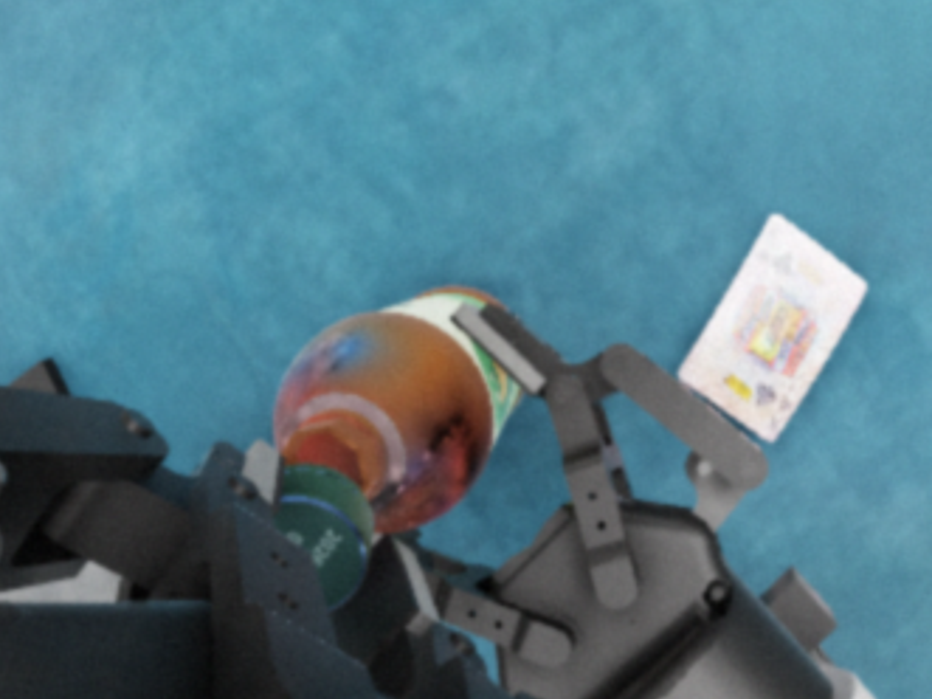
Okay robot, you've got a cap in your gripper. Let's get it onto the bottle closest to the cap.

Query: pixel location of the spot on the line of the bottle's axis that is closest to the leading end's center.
x=299, y=492
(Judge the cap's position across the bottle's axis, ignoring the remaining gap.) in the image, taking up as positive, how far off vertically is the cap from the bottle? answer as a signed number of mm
-6.7 mm
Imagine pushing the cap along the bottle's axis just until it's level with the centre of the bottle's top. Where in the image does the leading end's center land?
x=329, y=502
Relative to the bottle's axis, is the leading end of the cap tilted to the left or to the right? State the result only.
Left
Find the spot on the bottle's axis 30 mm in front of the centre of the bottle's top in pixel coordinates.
x=272, y=515
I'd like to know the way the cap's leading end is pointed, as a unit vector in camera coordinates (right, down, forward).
[0.17, -0.30, 0.94]
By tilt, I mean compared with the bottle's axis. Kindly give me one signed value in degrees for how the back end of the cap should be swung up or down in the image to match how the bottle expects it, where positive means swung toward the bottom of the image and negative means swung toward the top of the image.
-6°
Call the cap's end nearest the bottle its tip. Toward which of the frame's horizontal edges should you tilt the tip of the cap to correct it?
Toward the bottom edge
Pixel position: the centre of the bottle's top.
x=321, y=473
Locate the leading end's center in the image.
x=308, y=523
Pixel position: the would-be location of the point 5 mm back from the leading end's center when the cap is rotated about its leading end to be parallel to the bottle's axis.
x=300, y=531
